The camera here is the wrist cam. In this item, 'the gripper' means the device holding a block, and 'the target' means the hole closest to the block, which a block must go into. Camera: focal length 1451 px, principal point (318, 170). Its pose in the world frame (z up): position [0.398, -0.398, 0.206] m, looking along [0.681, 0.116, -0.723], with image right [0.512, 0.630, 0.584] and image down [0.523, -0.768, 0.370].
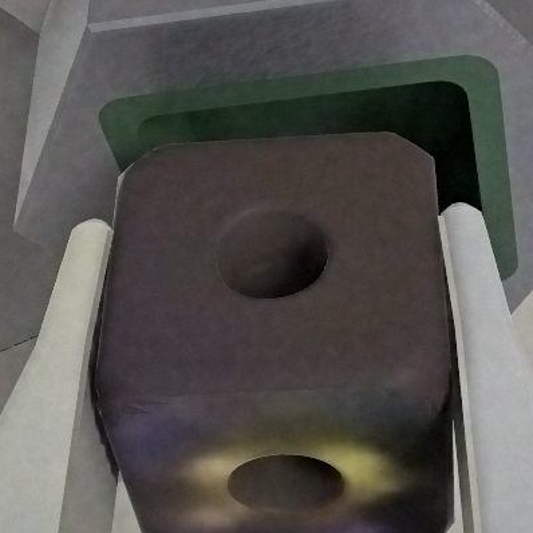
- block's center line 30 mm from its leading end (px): (286, 450)
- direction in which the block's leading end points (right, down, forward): [-0.01, -0.74, 0.67]

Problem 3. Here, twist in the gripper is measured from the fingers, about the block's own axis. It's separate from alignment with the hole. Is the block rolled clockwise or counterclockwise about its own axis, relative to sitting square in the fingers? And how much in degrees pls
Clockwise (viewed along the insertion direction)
counterclockwise, 1°

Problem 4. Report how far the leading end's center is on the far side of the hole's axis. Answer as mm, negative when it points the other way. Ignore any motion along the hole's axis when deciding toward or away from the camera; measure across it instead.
-3.3

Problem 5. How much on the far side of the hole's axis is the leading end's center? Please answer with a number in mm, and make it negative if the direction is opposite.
-3.3

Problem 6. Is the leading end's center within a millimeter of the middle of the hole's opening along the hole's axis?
no

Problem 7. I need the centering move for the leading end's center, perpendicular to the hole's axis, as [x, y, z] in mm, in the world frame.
[4.9, 1.4, 1.3]

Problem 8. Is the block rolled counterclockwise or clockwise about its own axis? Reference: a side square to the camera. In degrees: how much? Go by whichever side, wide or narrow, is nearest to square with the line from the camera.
counterclockwise, 6°

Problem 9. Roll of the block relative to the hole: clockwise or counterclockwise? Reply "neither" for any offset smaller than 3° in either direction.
clockwise

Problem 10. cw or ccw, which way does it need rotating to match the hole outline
ccw

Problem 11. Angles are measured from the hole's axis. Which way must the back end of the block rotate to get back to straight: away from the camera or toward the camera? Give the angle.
Away from the camera, 4°

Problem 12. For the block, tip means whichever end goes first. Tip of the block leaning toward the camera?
No
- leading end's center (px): (288, 227)
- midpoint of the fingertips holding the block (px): (282, 262)
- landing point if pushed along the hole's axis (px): (288, 183)
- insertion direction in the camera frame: [-0.02, -0.79, 0.62]
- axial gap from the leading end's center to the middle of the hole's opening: 6.5 mm
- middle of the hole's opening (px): (322, 198)
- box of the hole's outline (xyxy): [130, 77, 490, 299]

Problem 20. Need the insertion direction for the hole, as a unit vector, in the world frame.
[0.00, 0.66, -0.75]
